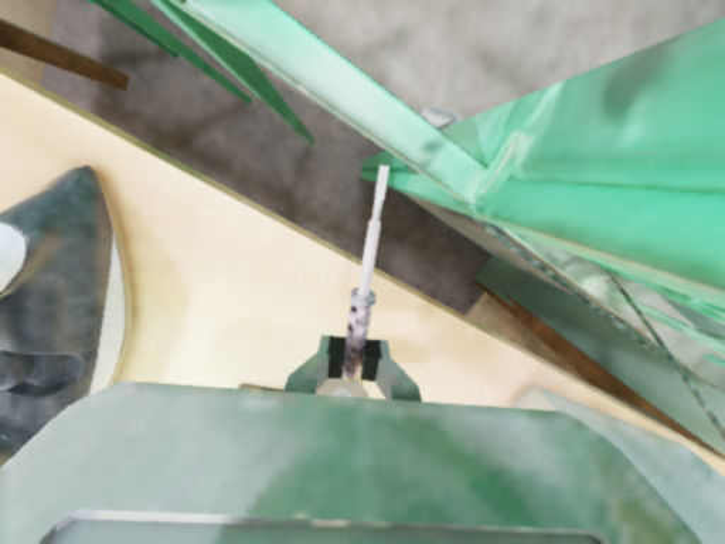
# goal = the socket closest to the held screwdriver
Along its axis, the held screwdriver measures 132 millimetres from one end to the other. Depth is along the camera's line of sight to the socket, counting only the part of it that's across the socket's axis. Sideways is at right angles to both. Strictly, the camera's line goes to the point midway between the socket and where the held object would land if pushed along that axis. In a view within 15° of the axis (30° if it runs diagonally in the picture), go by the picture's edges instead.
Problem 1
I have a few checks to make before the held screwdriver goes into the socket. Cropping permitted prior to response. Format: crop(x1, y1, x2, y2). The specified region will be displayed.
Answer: crop(260, 270, 410, 420)
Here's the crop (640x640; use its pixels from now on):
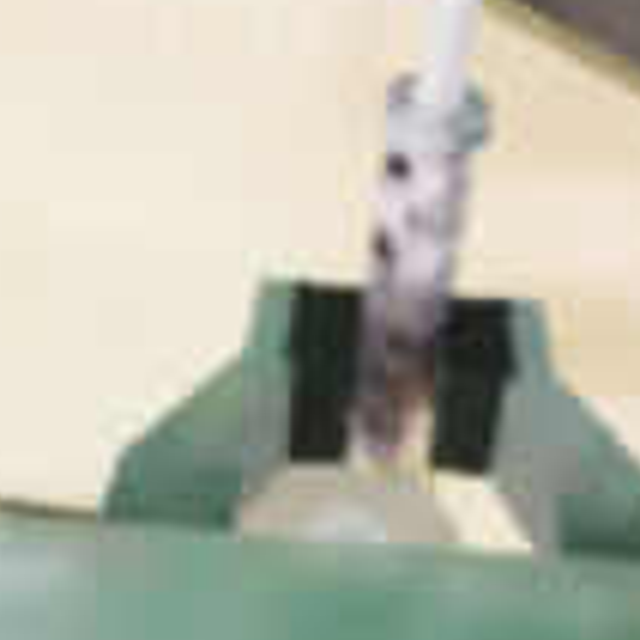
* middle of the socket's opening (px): (343, 553)
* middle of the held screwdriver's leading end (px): (380, 448)
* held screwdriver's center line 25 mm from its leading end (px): (395, 355)
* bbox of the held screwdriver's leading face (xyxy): [348, 418, 412, 480]
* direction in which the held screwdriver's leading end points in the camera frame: [-0.12, 0.78, 0.61]
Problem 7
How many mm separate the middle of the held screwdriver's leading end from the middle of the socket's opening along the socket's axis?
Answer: Unclear from this far: about 19 to 40 mm. A closer look would settle it.
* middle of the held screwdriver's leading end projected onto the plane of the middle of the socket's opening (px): (351, 512)
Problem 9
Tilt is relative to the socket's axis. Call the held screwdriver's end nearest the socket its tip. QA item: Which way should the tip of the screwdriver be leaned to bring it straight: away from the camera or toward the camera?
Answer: The tip should be leaned 3° away from the camera.
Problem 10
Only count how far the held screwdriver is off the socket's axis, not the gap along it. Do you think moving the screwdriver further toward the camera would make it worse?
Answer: No
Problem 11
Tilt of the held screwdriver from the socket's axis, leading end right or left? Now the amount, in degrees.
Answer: 8° right
